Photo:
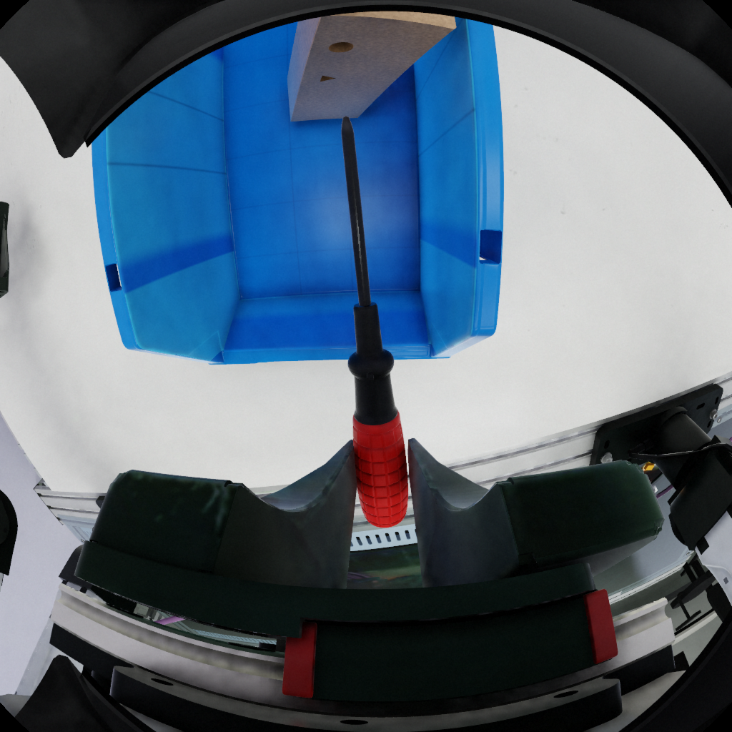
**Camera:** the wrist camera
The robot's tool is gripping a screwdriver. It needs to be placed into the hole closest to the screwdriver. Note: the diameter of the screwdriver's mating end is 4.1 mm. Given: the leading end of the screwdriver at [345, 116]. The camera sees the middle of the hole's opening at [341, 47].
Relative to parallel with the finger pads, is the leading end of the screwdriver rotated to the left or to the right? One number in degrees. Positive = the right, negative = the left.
-2.2
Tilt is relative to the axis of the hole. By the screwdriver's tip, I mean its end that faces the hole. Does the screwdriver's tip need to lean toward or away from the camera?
It needs to lean toward the camera.
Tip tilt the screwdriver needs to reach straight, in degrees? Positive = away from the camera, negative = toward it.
-3.4°
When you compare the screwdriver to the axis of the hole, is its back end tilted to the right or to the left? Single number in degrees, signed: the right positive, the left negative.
+0.7
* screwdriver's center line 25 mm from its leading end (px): [353, 187]
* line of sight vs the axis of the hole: 62.4 degrees
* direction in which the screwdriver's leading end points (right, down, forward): [-0.10, -0.92, -0.38]
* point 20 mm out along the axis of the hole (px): [345, 97]
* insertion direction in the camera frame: [-0.08, -0.90, -0.44]
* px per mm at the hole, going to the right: 3.0
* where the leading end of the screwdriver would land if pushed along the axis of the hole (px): [339, 47]
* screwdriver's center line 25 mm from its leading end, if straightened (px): [352, 187]
